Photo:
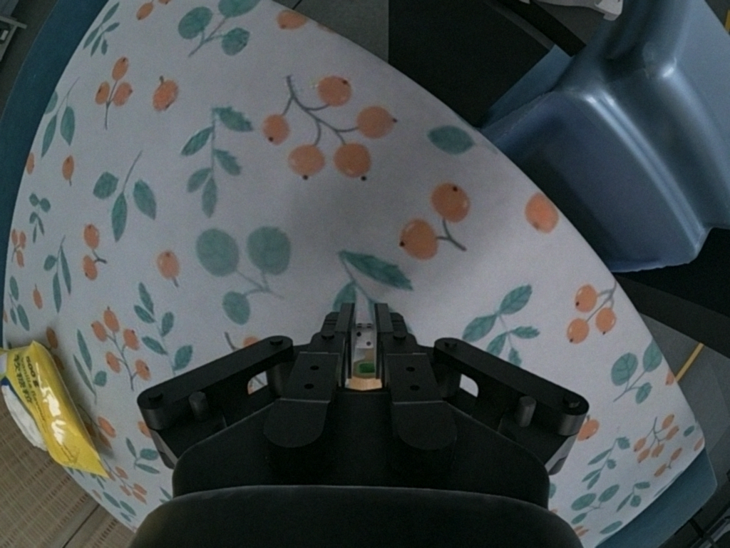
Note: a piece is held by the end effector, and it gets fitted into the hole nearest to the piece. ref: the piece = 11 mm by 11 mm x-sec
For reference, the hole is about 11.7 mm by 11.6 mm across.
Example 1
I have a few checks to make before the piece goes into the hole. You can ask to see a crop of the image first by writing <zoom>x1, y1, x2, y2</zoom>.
<zoom>300, 310, 400, 410</zoom>
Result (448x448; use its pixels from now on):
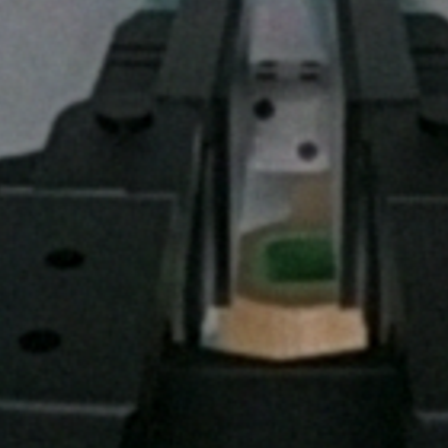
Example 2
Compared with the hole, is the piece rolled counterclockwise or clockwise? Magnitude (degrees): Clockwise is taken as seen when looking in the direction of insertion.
2° counterclockwise
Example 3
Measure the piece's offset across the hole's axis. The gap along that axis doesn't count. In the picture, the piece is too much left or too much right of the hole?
Too much left
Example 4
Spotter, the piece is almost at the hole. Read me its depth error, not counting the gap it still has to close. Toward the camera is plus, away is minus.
+4.7 mm
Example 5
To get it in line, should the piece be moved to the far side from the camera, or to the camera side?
To the far side from the camera, 4.7 mm.
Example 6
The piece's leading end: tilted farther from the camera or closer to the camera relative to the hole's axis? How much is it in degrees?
3° closer
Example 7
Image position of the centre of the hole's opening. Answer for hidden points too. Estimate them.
(310, 259)
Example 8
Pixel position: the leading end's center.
(288, 159)
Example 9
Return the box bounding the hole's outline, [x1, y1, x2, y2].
[259, 235, 359, 283]
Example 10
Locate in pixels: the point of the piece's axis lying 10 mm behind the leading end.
(288, 77)
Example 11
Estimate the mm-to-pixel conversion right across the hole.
8.2
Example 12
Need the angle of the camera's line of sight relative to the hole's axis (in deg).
62
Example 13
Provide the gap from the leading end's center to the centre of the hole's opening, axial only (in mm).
15.8
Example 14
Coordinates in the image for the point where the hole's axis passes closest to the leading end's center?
(301, 142)
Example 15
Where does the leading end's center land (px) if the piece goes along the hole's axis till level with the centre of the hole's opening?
(297, 278)
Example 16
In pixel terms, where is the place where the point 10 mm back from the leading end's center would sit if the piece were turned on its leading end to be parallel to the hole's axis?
(281, 79)
